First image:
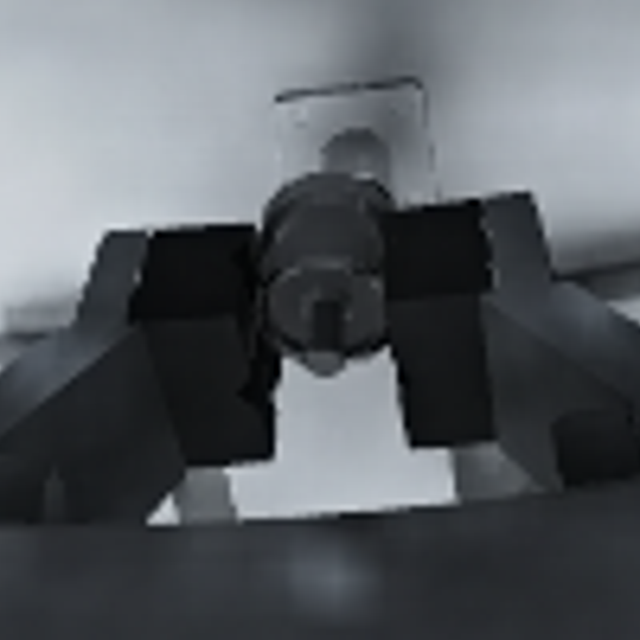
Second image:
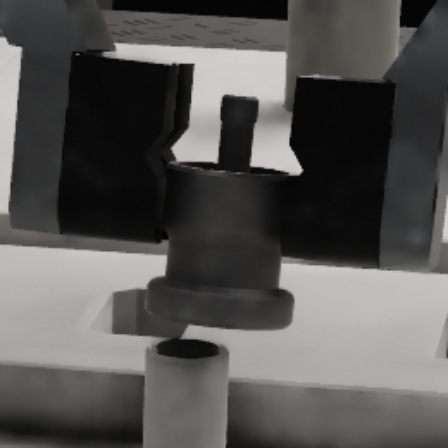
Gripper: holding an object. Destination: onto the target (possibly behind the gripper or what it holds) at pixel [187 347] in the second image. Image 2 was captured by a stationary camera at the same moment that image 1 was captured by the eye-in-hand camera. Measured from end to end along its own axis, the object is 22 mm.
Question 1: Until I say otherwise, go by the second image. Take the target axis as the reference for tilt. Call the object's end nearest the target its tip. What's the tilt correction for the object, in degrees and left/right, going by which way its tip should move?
4° right

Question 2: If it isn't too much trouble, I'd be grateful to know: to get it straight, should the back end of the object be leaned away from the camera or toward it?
Toward

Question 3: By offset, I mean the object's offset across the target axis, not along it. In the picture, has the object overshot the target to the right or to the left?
It has overshot to the right.

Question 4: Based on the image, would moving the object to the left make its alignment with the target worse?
No

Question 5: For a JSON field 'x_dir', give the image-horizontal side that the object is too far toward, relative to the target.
right
